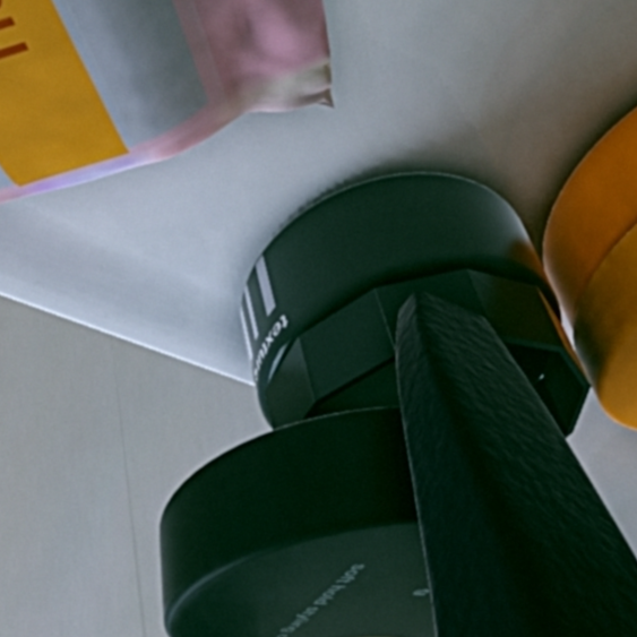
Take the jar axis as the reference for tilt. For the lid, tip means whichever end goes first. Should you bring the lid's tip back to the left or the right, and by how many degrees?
The left, 4.0°
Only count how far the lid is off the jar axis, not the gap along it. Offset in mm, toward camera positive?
10 mm
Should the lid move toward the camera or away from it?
away
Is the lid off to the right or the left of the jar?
It's off to the left.
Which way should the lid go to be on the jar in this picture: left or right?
right
